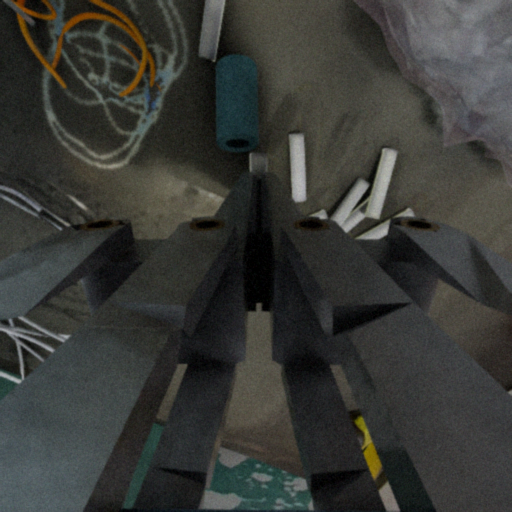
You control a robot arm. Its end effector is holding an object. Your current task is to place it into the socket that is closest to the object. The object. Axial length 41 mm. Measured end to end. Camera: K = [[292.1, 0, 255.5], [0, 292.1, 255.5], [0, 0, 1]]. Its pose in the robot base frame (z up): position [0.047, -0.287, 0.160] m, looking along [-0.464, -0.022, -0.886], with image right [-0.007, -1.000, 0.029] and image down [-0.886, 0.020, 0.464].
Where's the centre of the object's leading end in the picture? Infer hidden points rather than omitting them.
(258, 152)

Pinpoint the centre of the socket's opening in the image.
(237, 143)

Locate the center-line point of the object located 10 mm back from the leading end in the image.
(258, 176)

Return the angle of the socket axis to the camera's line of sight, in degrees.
66

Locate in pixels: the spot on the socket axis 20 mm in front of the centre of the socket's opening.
(238, 188)

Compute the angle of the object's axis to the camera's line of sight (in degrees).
87

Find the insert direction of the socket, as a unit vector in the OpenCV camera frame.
[-0.02, -1.00, 0.06]

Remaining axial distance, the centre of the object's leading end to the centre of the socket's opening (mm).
3.5 mm

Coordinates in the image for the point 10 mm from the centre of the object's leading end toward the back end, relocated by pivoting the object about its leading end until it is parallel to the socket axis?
(258, 174)

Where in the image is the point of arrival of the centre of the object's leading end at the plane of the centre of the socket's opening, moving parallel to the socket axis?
(258, 144)

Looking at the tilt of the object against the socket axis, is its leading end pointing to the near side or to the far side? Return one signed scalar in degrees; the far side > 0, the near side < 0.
-20

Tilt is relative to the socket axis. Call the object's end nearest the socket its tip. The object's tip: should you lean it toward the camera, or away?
away

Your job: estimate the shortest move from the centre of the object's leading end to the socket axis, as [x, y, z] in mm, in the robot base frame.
[0.8, 9.0, 1.3]

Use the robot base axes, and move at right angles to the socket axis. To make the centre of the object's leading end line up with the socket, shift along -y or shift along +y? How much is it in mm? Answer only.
9.0 mm +y

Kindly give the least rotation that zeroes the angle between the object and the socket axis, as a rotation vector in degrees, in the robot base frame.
[0, 20, 0]

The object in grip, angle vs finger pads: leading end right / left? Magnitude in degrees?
0°

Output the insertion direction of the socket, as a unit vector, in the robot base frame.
[0.86, 0.00, -0.52]
